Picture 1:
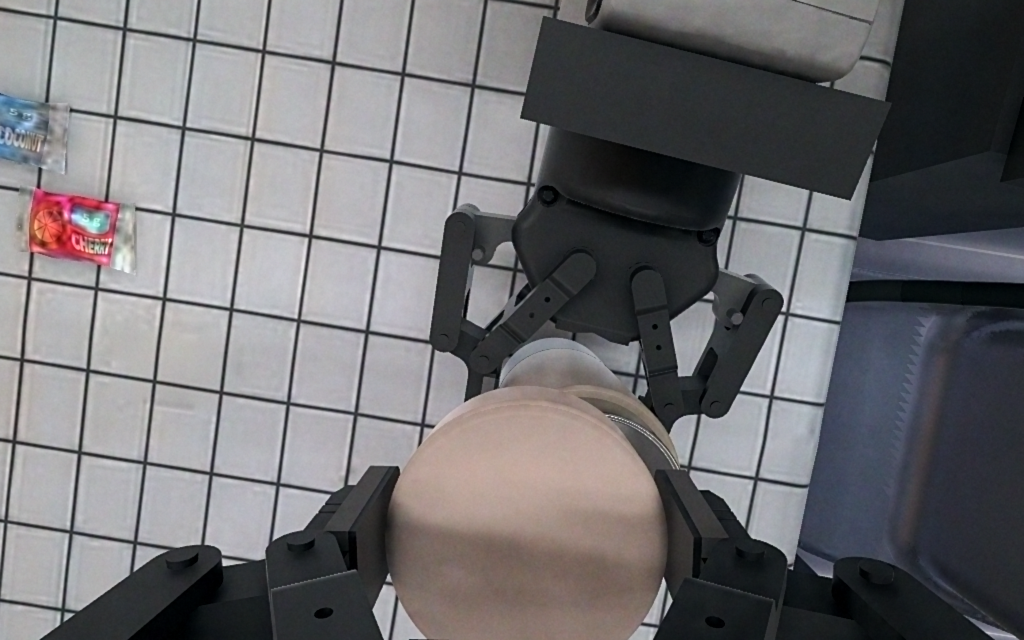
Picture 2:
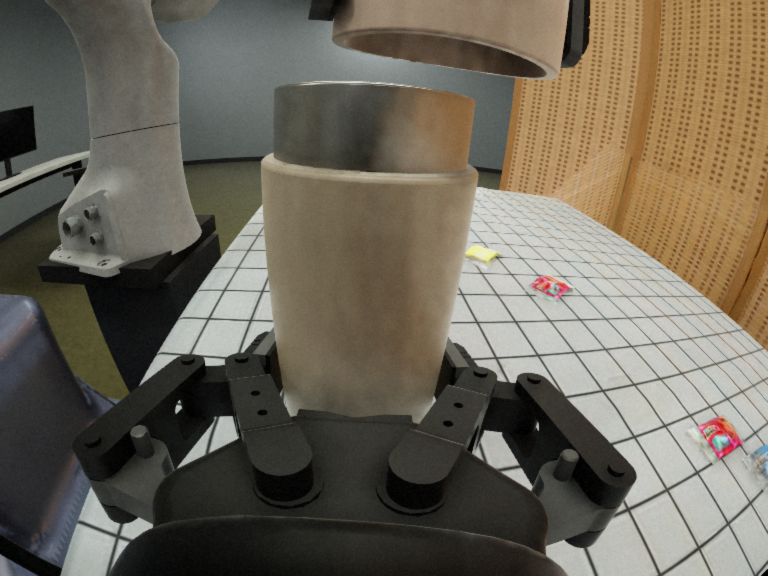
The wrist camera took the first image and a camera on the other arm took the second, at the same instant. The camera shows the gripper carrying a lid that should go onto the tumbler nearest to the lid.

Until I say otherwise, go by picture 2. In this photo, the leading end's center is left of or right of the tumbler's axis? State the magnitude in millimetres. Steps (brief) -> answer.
Leading end at (445, 55), tumbler at (375, 89)
Gap along the axis ≈ 12.3 mm
Pushed straight on, it lands at (441, 95)
Its miss has a component of 66.9 px right
Scale that way ≈ 3.54 px/mm
Offset = 66.9 / 3.54 = 18.9 mm
Answer: 18.9 mm right
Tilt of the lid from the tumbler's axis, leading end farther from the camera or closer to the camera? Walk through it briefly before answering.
Leading end at (445, 55)
10 mm back along its center line: (449, 23)
If it were straight, that would be at (448, 24)
The difference has a component of 0.4 px closer to the camera
At about 0.91 px/mm, that's 0.4 / 0.91 = 0.4 mm
Its back end leans asin(0.4 / 10) = 2° that way, so its leading end points farther from the camera
Answer: Farther
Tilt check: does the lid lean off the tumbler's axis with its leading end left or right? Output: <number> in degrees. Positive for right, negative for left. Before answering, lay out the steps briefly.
Leading end at (445, 55)
10 mm back along its center line: (449, 23)
If it were straight, that would be at (448, 24)
The difference has a component of 1.4 px right
At about 3.56 px/mm, that's 1.4 / 3.56 = 0.4 mm
Its back end leans asin(0.4 / 10) = 2° that way, so its leading end points left
Answer: -2
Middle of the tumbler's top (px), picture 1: (589, 509)
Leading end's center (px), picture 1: (526, 505)
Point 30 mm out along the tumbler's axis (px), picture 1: (604, 558)
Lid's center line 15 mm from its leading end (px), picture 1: (525, 526)
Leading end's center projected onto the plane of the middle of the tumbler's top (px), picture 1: (525, 489)
